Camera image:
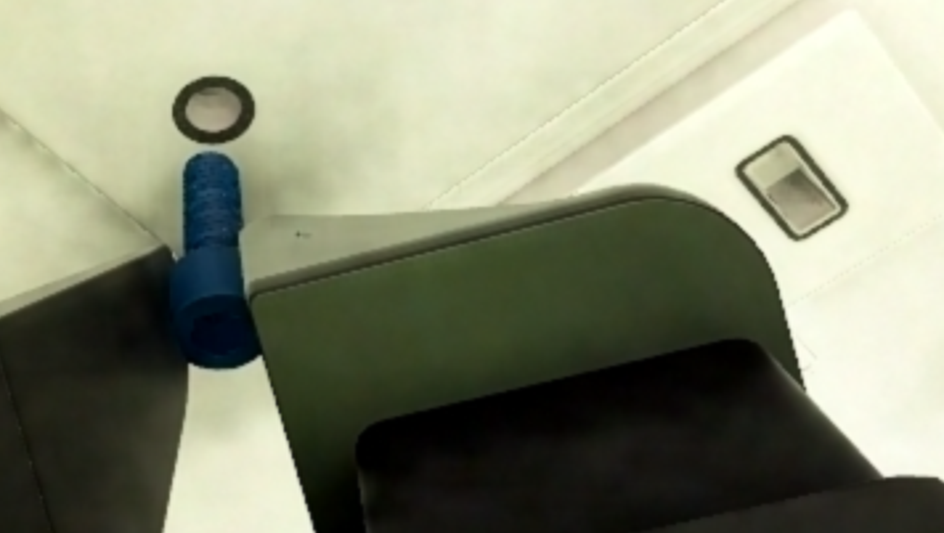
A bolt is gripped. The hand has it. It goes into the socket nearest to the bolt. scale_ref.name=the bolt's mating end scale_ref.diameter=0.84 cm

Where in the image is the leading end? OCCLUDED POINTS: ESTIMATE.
[210, 172]
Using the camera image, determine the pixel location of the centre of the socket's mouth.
[213, 110]
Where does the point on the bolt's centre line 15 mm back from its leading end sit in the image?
[216, 248]
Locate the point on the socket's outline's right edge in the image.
[242, 107]
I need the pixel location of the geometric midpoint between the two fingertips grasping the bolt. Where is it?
[226, 258]
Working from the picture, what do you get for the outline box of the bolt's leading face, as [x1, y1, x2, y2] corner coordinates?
[182, 150, 238, 194]
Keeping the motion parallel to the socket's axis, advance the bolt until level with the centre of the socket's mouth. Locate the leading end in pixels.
[206, 131]
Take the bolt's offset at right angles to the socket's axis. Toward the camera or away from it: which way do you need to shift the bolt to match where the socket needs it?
Toward
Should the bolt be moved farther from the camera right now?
No
